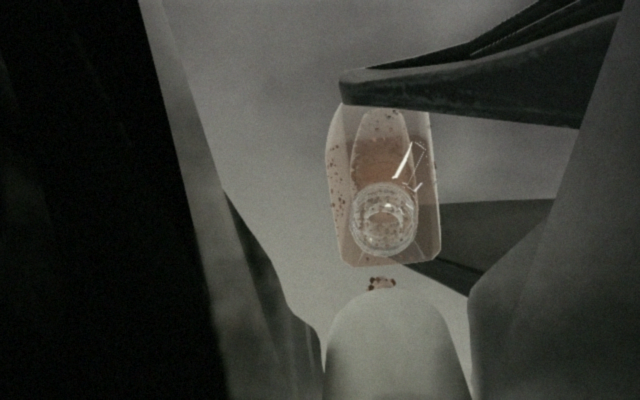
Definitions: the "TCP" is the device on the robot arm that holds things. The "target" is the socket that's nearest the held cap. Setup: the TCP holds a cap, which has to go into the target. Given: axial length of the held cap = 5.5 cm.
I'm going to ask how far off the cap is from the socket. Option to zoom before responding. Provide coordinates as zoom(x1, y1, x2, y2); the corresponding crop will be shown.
zoom(230, 100, 530, 400)
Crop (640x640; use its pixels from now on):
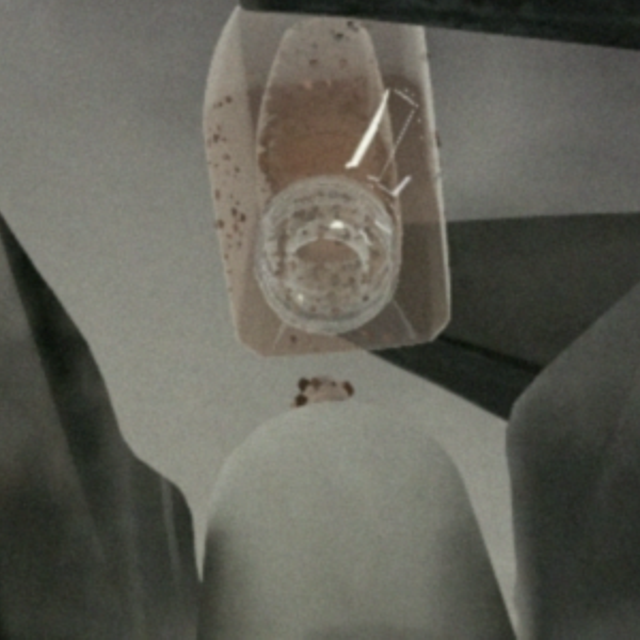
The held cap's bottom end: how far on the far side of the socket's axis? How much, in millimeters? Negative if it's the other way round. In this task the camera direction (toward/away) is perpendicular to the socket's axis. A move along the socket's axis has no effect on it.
1.7
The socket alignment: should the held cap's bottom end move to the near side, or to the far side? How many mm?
near side, 1.7 mm
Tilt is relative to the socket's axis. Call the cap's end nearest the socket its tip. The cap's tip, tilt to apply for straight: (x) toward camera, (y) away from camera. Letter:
x
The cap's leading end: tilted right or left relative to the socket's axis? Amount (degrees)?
left, 3°
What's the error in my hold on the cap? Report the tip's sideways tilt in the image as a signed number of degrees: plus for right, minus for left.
-3°
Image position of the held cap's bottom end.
(322, 398)
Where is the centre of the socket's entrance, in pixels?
(325, 276)
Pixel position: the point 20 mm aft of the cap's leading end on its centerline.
(334, 500)
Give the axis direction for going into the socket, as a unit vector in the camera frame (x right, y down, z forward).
[0.11, -0.36, 0.93]
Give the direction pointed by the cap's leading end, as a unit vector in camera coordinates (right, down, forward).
[0.04, -0.19, 0.98]
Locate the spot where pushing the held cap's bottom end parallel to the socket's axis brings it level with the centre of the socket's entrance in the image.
(331, 296)
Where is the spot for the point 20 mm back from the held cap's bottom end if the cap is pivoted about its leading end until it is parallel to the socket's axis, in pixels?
(309, 555)
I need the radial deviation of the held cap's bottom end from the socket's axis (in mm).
1.8 mm
